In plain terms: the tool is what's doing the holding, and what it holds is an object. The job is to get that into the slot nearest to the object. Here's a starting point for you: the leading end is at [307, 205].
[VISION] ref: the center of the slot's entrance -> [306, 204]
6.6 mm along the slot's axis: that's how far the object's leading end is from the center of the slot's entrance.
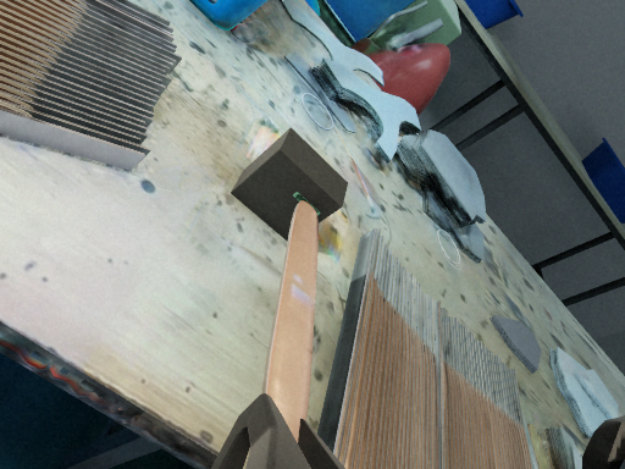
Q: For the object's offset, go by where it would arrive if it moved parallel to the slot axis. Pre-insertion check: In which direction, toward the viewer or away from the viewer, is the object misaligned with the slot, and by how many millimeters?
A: Toward the viewer, 4 mm
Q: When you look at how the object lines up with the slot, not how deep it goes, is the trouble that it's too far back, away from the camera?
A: No
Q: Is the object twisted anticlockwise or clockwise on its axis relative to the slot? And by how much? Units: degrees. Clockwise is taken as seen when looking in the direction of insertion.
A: 4 degrees anticlockwise
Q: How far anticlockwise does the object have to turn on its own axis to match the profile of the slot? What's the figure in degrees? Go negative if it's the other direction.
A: -4
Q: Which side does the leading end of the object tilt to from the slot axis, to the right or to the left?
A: left
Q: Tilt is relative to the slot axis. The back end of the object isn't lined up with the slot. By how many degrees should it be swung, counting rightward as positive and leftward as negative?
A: -5°
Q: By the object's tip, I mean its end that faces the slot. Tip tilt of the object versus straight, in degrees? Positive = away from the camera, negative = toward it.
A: +14°
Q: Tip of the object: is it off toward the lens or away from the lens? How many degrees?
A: Away from the lens, 14°
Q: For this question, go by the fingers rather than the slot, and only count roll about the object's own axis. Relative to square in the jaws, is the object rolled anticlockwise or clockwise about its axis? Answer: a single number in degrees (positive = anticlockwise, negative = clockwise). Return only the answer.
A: +2
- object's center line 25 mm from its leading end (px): [306, 221]
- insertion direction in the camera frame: [0.19, -0.63, 0.75]
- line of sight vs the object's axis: 25 degrees
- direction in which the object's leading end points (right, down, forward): [0.04, -0.47, 0.88]
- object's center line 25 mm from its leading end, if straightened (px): [300, 227]
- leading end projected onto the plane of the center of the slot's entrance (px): [309, 200]
